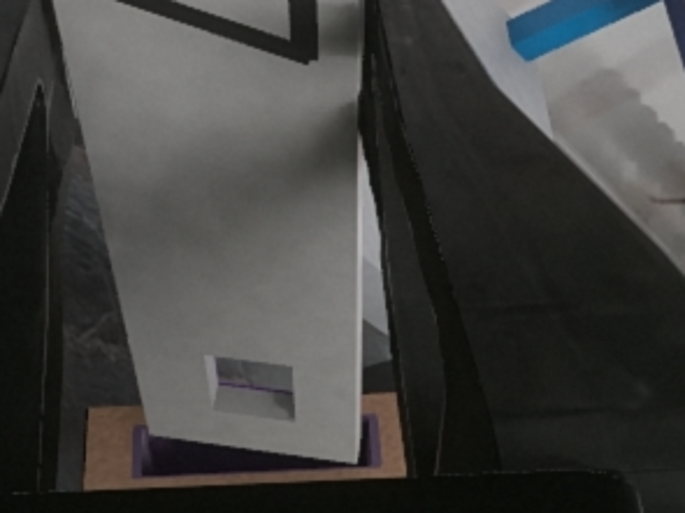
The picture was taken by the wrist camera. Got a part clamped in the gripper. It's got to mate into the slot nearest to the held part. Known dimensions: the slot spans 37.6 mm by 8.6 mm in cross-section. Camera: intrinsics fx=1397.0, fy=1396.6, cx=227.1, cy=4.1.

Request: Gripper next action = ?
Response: Twist the part 11° counterclockwise, as seen from its rear end. Then slide it straight in.

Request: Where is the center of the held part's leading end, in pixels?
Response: (254, 435)

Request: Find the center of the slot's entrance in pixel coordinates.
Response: (255, 446)

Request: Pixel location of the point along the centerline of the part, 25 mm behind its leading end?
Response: (245, 356)

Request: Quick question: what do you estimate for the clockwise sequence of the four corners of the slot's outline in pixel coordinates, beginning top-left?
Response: (142, 426), (368, 416), (372, 466), (140, 476)

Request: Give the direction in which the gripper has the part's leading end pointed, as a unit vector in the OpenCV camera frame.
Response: [0.06, 0.69, 0.72]

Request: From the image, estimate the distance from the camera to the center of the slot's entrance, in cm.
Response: 24.0 cm

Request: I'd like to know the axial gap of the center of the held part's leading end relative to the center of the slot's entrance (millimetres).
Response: 4.4 mm

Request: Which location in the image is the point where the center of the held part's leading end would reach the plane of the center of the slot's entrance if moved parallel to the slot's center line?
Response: (255, 447)

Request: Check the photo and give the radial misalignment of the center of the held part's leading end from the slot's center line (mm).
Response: 0.2 mm
